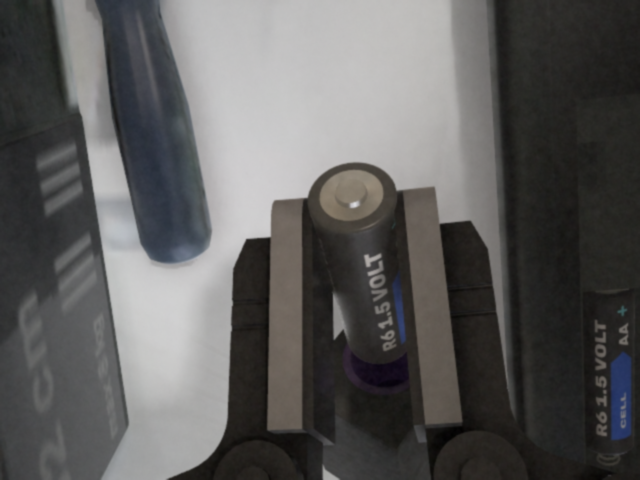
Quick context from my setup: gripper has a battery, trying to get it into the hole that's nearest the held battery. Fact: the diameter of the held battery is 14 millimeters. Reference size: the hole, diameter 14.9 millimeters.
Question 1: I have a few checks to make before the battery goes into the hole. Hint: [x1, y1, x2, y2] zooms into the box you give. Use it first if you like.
[210, 110, 530, 430]
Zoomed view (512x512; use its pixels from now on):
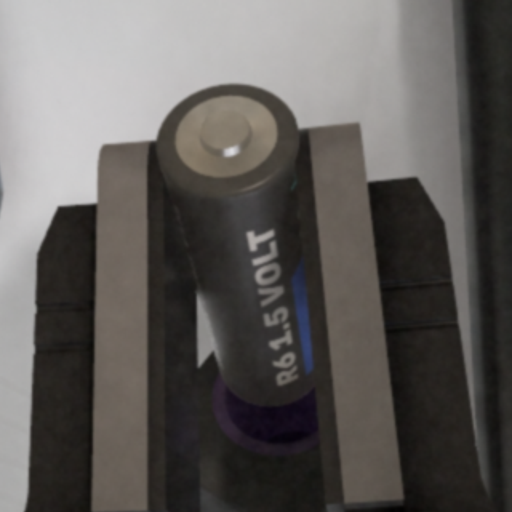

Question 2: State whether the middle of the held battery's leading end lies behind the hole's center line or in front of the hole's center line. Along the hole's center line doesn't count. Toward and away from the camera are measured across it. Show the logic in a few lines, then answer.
Leading end at (271, 359), hole at (280, 394)
Gap along the axis ≈ 4.7 mm
Pushed straight in, it lands at (275, 379)
Its miss has a component of 15.2 px away from the viewer
Scale that way ≈ 6.29 px/mm
Offset = 15.2 / 6.29 = 2.4 mm
Answer: behind

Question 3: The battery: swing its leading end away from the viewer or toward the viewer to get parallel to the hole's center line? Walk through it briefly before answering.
Leading end at (271, 359)
30 mm back along its center line: (246, 237)
If it were straight, that would be at (243, 208)
The difference has a component of 27.4 px toward the viewer
At about 6.67 px/mm, that's 27.4 / 6.67 = 4.1 mm
Its tail end leans asin(4.1 / 30) = 8° that way, so its leading end points away from the viewer
Answer: toward

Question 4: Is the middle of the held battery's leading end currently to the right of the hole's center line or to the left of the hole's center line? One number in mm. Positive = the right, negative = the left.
-0.2

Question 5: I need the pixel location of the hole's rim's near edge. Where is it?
(289, 442)

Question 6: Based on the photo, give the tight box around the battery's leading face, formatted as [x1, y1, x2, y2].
[219, 313, 324, 408]

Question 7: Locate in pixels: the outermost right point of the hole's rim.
(335, 384)

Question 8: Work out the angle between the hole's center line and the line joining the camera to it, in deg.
33°

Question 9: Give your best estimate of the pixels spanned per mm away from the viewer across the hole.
6.4

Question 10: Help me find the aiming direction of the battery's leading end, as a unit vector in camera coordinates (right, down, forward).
[0.16, 0.56, 0.81]
